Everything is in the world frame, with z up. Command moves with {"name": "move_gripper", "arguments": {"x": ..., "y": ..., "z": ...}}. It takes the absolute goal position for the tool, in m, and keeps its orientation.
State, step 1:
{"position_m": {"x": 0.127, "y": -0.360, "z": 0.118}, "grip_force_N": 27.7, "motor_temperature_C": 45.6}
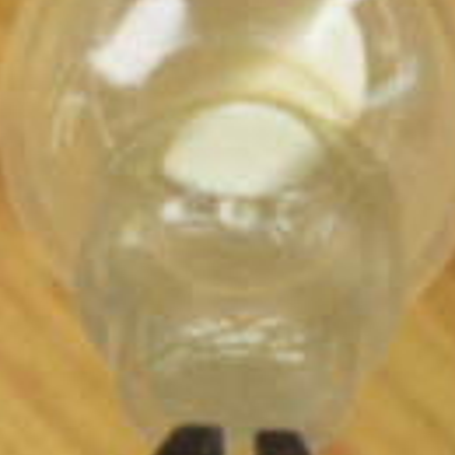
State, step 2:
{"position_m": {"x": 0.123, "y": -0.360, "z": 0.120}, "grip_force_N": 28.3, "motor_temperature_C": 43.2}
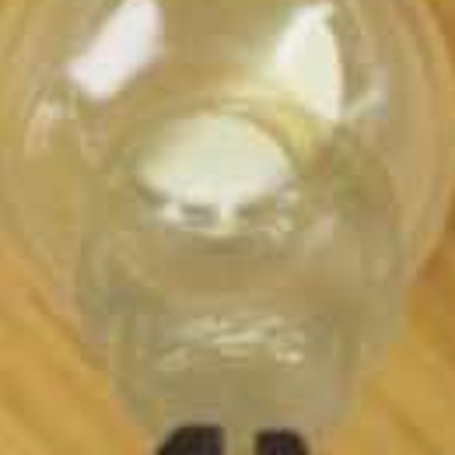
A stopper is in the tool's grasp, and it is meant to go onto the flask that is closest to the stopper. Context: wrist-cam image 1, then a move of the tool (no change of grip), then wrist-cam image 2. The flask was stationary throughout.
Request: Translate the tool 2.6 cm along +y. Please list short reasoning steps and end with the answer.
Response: Now at {"x": 0.123, "y": -0.360, "z": 0.120}
Move by {"x": 0.000, "y": 0.026, "z": 0.000}
x: 0.123 + 0.000 = 0.123
y: -0.360 + 0.026 = -0.334
z: 0.120 + 0.000 = 0.120
=> {"name": "move_gripper", "arguments": {"x": 0.123, "y": -0.334, "z": 0.120}}
